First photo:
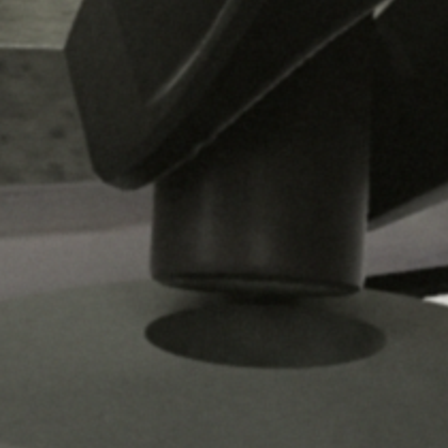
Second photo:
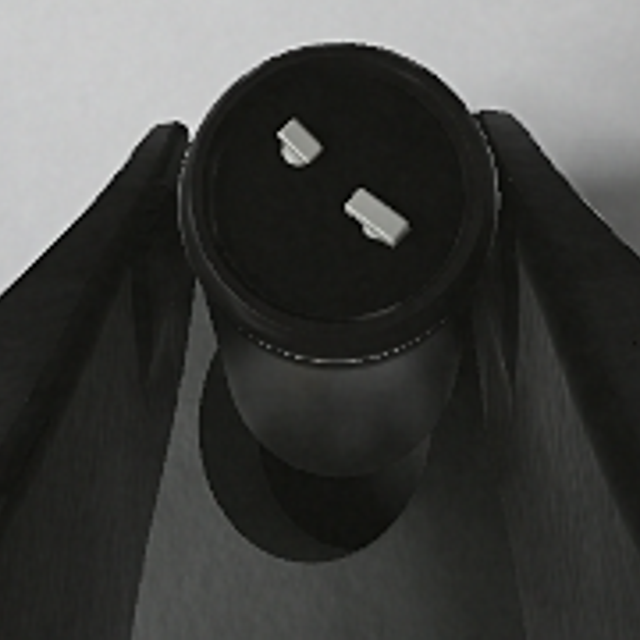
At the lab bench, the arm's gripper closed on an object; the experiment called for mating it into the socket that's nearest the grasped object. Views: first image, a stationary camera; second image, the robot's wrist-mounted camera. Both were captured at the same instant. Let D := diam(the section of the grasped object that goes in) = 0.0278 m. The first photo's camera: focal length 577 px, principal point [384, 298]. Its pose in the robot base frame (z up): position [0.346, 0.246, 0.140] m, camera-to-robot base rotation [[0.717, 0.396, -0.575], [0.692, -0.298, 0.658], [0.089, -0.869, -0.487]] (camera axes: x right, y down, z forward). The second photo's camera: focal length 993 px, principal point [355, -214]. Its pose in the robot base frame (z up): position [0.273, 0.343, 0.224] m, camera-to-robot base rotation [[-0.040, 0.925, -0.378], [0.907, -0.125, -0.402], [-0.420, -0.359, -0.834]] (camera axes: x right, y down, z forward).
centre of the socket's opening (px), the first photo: [270, 330]
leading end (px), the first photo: [260, 290]
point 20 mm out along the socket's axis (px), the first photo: [279, 163]
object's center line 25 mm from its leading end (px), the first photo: [269, 108]
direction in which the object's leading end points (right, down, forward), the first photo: [-0.04, 1.00, -0.07]
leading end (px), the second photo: [342, 343]
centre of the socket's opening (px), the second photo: [312, 412]
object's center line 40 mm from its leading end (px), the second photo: [338, 196]
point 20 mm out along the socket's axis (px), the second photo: [269, 401]
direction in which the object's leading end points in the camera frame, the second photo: [0.00, 0.72, 0.69]
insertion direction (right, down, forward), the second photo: [0.19, 0.56, 0.80]
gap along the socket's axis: 0.34 cm
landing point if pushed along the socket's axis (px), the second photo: [347, 346]
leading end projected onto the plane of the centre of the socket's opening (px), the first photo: [258, 314]

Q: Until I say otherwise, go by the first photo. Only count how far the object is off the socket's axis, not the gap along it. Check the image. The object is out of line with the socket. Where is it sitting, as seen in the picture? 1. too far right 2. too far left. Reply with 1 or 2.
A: 2

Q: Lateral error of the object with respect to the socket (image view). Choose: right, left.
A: Left

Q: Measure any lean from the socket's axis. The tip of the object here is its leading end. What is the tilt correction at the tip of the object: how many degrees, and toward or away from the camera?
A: 16° away from the camera

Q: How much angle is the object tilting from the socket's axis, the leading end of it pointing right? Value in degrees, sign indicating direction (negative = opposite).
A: 0

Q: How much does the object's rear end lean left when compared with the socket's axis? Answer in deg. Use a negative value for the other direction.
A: 0

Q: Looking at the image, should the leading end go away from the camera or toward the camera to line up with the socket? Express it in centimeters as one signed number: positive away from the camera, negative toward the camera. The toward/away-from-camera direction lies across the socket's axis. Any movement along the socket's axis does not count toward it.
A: -0.79

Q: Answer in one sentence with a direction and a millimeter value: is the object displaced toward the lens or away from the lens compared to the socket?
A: It is displaced 7.9 mm away from the lens.

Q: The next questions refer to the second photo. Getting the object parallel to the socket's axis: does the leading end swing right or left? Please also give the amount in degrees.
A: right, 11°

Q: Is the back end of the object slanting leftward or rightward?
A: It slants rightward.
